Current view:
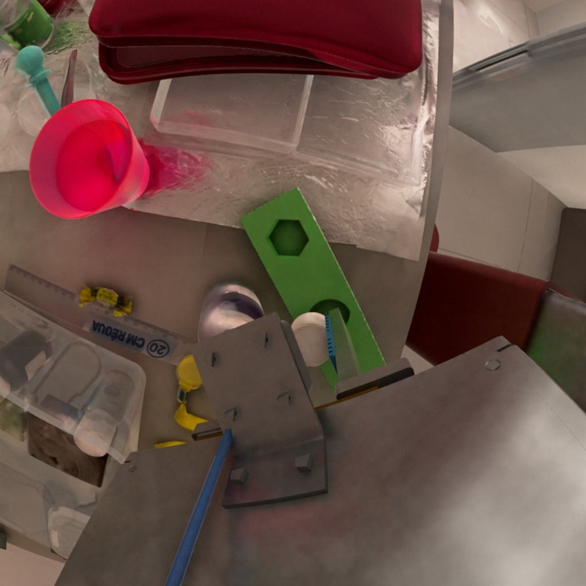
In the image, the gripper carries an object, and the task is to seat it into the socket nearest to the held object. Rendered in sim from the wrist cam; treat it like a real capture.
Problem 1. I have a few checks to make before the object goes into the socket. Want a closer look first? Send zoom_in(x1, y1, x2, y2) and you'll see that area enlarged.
zoom_in(250, 250, 380, 380)
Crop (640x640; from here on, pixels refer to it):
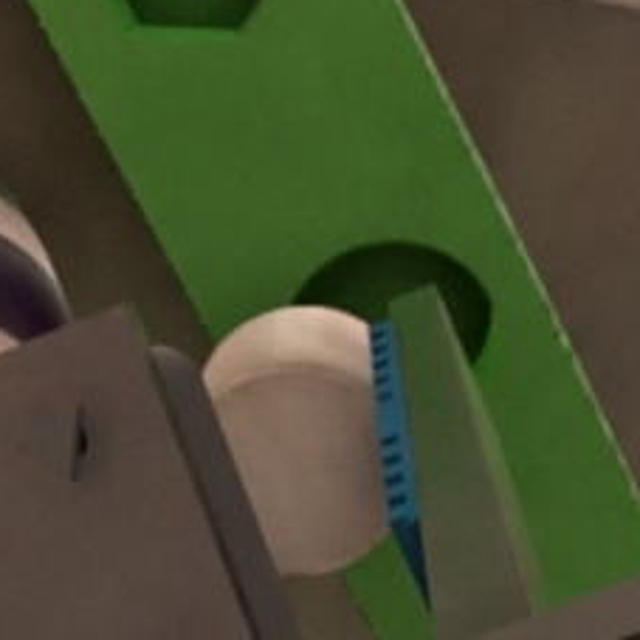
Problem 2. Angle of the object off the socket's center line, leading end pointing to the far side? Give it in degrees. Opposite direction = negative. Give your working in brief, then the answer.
If it were straight, the object would be seen about 21° from end-on
It's seen about 20° from end-on
Its rear end leans 21 - 20 = 1° to the near side, so its leading end points to the far side
Answer: 1
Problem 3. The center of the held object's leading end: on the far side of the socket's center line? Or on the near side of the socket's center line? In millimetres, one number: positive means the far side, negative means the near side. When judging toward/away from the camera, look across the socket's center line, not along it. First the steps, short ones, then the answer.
Leading end at [303, 407], socket at [390, 343]
Gap along the axis ≈ 23.2 mm
Pushed straight in, it lands at [311, 348]
Its miss has a component of 9.2 px to the far side
Scale that way ≈ 6.7 px/mm
Offset = 9.2 / 6.7 = 1.4 mm
Answer: 1.4
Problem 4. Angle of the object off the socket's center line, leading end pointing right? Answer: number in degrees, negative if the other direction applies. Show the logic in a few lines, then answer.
Leading end at [303, 407]
20 mm back along its center line: [292, 464]
If it were straight, that would be at [295, 469]
The difference has a component of 3.0 px left
At about 8.74 px/mm, that's 3.0 / 8.74 = 0.3 mm
Its rear end leans asin(0.3 / 20) = 1° that way, so its leading end points right
Answer: 1
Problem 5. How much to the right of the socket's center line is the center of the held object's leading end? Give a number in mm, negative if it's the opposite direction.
-11.1
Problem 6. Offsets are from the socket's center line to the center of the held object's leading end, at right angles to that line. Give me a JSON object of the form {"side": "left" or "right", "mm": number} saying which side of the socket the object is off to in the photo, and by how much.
{"side": "left", "mm": 11.1}
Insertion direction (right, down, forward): [0.11, -0.23, 0.97]
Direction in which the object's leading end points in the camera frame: [0.12, -0.20, 0.97]
